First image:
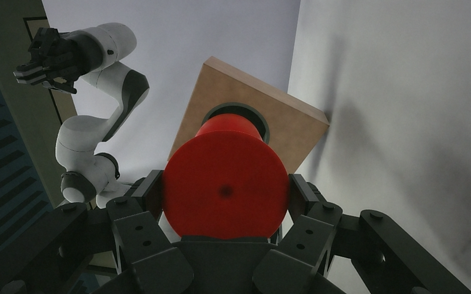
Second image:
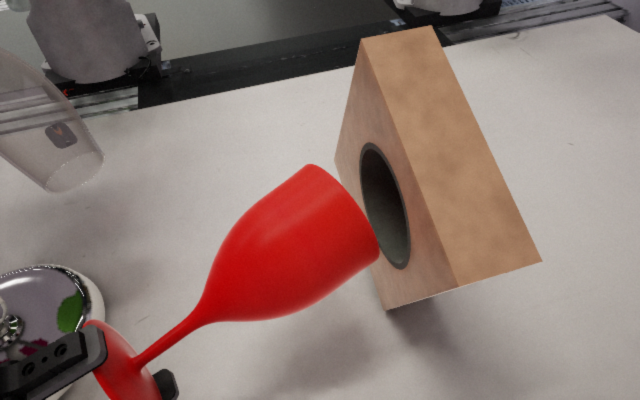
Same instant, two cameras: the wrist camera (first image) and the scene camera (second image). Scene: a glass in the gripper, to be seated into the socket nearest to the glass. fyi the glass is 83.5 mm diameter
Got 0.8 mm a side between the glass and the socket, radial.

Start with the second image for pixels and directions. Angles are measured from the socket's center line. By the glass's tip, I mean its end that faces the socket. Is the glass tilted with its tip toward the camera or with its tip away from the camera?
It's tilted 7° with its tip away from the camera.
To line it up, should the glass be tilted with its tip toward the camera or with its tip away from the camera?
Tilt it 7° with its tip toward the camera.
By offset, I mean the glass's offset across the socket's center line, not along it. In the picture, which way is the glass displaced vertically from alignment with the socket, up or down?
Up
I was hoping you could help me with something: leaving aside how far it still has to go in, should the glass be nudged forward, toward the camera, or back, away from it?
back
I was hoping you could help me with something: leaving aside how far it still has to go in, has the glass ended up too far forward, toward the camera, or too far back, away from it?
forward
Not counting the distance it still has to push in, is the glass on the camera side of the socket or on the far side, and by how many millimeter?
On the camera side, 2.5 mm.
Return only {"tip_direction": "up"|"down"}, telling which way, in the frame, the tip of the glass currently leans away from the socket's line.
{"tip_direction": "up"}
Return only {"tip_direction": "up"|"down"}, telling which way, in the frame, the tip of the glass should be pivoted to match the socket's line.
{"tip_direction": "down"}
